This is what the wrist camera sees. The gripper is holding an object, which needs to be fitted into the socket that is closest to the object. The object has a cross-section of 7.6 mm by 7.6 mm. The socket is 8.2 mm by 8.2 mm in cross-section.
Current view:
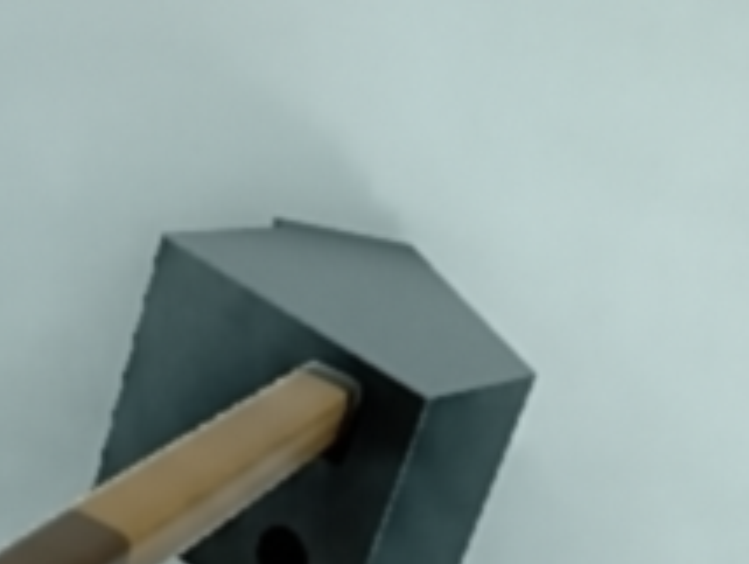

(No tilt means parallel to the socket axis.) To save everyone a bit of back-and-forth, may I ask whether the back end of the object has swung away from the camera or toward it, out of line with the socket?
Toward
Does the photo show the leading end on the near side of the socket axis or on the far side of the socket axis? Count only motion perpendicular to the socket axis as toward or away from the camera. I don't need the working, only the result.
near side
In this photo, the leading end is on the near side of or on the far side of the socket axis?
near side
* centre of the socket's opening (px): [327, 424]
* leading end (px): [329, 396]
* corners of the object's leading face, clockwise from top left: [311, 355], [367, 382], [347, 437], [293, 411]
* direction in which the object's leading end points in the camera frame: [0.32, -0.34, 0.89]
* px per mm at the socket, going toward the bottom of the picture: 8.3
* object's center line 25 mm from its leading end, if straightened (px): [187, 425]
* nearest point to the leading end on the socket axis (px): [320, 426]
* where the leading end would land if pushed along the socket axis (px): [337, 395]
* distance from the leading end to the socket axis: 4.0 mm
